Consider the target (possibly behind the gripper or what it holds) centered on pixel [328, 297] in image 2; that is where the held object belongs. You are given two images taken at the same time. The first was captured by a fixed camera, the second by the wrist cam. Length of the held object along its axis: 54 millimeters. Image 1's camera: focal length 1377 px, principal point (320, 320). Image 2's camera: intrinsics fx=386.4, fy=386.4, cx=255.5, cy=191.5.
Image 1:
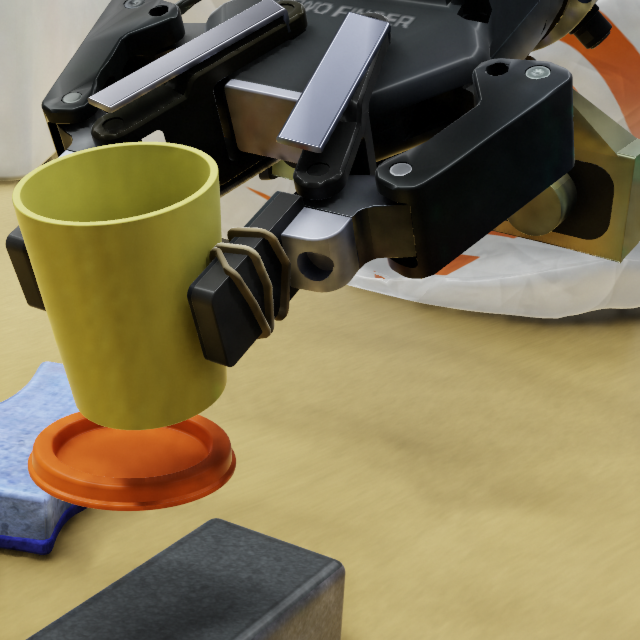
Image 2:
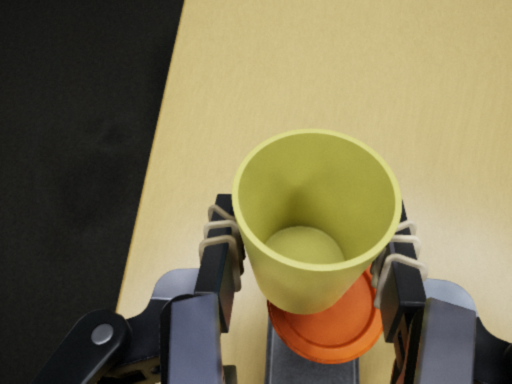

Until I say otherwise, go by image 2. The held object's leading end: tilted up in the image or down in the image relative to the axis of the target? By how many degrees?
Down, 12°

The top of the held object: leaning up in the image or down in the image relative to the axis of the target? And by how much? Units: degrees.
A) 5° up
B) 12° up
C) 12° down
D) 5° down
B

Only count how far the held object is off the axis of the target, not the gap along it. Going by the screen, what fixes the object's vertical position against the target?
Bring it lower

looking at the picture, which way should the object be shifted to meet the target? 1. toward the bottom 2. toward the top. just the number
1

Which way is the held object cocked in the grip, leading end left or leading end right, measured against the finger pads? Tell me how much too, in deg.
Left, 3°

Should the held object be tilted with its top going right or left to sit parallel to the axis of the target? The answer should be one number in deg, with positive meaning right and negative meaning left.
-3

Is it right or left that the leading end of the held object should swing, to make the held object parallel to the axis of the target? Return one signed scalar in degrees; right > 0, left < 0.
3
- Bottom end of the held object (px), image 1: (151, 389)
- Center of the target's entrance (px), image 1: (132, 442)
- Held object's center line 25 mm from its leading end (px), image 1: (135, 296)
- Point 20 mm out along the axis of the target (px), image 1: (133, 368)
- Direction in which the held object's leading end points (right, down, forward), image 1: [0.09, 0.87, 0.49]
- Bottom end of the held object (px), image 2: (301, 267)
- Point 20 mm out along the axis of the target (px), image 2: (333, 291)
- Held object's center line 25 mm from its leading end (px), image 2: (306, 238)
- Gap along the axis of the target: 20 mm
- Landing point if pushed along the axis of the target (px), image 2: (299, 276)
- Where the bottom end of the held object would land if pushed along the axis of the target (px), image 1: (150, 467)

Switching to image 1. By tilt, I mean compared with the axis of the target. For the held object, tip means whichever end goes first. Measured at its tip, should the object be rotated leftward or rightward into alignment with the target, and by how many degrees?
Leftward, 9°

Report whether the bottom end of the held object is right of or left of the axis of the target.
Right

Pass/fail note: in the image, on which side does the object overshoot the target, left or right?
Right
